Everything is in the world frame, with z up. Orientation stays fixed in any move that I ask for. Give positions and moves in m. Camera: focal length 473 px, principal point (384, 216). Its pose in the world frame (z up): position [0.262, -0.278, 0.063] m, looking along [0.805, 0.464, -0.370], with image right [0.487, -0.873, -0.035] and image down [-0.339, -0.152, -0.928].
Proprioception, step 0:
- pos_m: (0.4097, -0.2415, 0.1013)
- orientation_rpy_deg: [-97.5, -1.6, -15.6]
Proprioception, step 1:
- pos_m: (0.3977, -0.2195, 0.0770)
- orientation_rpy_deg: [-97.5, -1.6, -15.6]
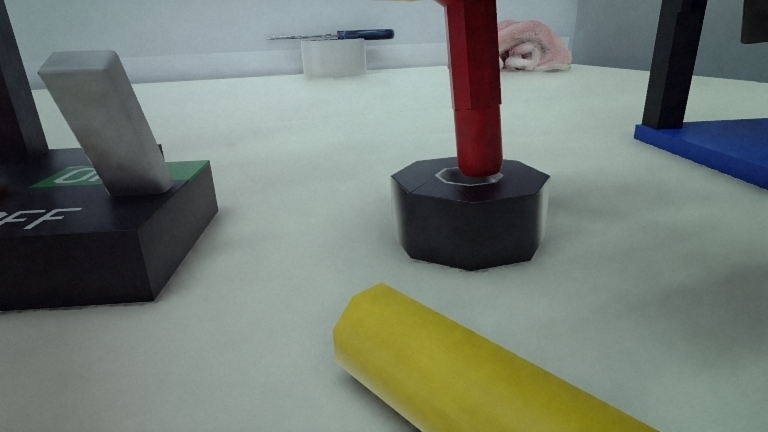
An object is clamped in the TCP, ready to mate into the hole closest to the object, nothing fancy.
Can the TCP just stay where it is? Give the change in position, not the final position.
(0.0000, 0.0000, 0.0000)

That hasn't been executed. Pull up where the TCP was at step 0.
(0.4097, -0.2415, 0.1013)

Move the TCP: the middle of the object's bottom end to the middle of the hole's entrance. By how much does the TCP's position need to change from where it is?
(0.0018, 0.0043, -0.0015)
